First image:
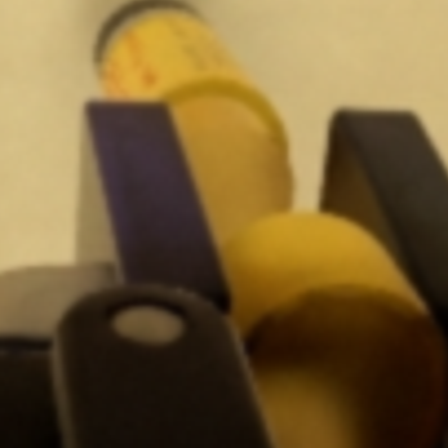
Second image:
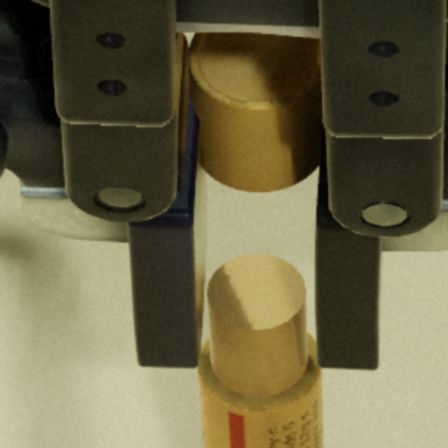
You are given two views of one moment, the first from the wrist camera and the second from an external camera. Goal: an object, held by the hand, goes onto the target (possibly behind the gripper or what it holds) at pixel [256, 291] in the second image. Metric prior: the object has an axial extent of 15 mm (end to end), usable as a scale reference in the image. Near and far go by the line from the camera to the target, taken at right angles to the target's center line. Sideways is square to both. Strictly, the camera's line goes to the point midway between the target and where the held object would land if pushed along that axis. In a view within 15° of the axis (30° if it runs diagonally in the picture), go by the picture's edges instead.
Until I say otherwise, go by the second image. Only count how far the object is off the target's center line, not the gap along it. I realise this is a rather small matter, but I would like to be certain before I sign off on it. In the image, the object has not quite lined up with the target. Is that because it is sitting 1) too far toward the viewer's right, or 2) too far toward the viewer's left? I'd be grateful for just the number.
1

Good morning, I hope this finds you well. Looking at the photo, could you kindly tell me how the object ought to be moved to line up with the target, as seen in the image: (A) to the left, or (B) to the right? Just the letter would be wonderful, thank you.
A

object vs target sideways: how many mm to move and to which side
1.2 mm, left

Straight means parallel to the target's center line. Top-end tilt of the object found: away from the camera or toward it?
The top end is tilted 4° toward the camera.

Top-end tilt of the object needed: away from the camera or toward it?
The top end needs tilting 4° away from the camera.

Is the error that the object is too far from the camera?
No

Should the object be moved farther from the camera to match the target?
Yes

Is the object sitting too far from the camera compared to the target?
No
